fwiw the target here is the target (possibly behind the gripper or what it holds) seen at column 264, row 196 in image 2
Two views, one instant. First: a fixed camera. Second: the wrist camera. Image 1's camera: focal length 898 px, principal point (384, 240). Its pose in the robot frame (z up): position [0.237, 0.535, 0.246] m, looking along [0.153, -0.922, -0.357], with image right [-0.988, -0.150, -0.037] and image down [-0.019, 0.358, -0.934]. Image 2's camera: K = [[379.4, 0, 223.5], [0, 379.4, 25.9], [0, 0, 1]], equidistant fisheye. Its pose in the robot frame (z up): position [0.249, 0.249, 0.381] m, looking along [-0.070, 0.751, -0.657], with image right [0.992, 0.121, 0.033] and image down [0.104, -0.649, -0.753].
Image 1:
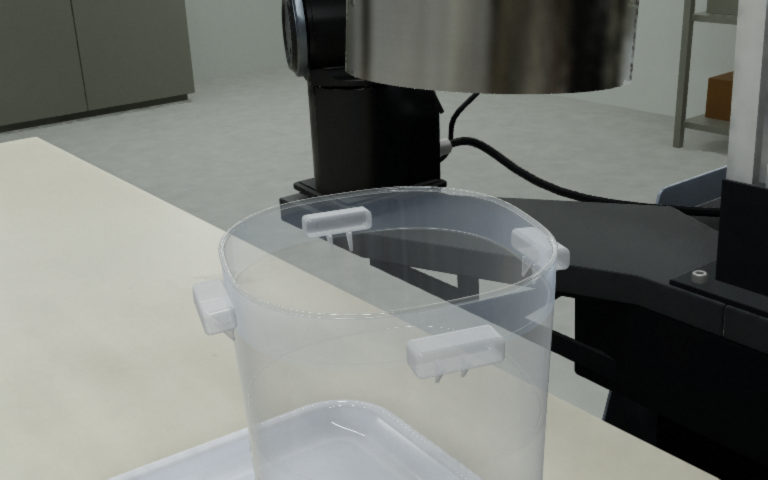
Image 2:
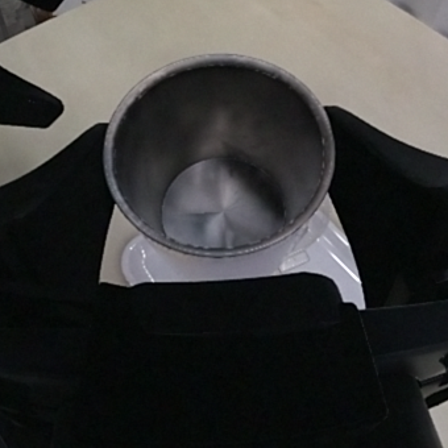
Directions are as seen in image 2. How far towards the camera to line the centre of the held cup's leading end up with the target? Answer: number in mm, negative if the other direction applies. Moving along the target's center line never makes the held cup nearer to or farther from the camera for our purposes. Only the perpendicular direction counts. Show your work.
Image 2: bottom at (224, 219), target at (264, 196)
Image 1: bottom at (486, 71), target at (387, 240)
Let g be the gap along the axis, d the offset away from image 2's camera, and s the offset to the right in image 2
s ≈ -17.9 mm
In image 2 it looks -16.5 mm out along the axis: 0.41 g + 0.91 d + 0.09 s = -16.5
In image 1 it looks 40.6 mm out along the axis: 0.93 g - 0.34 d + 0.1 s = 40.6
Solving: g = 34.0 mm, d = -31.7 mm
Final answer: -31.7
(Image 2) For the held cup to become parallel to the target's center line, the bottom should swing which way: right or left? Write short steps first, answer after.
Bottom at (224, 219)
50 mm back along its center line: (221, 179)
If it were straight, that would be at (228, 174)
The difference has a component of 5.9 px left
At about 2.78 px/mm, that's 5.9 / 2.78 = 2.1 mm
Its rear end leans asin(2.1 / 50) = 2° that way, so its bottom points right
Final answer: left
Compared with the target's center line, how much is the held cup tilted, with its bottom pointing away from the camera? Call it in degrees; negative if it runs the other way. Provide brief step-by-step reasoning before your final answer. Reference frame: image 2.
Bottom at (224, 219)
50 mm back along its center line: (221, 179)
If it were straight, that would be at (228, 174)
The difference has a component of 7.0 px towards the camera
At about 2.45 px/mm, that's 7.0 / 2.45 = 2.9 mm
Its rear end leans asin(2.9 / 50) = 3° that way, so its bottom points away from the camera
Final answer: 3
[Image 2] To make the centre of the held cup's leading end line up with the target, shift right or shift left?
right
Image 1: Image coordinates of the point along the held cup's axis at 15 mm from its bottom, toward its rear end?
(489, 8)
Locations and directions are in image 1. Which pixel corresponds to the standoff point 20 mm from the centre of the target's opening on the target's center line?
(384, 157)
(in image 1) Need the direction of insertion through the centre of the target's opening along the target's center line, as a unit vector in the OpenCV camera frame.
[0.04, 0.93, 0.36]
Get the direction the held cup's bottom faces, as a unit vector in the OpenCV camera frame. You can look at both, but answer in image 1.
[-0.02, 0.95, 0.31]
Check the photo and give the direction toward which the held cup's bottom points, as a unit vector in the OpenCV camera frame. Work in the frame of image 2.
[0.02, 0.72, 0.69]
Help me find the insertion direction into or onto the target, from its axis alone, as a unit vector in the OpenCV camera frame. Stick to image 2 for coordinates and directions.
[-0.03, 0.75, 0.66]
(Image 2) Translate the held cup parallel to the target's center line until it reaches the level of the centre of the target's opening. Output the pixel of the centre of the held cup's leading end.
(222, 239)
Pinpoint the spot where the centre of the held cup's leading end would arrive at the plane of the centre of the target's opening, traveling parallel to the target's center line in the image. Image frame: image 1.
(485, 201)
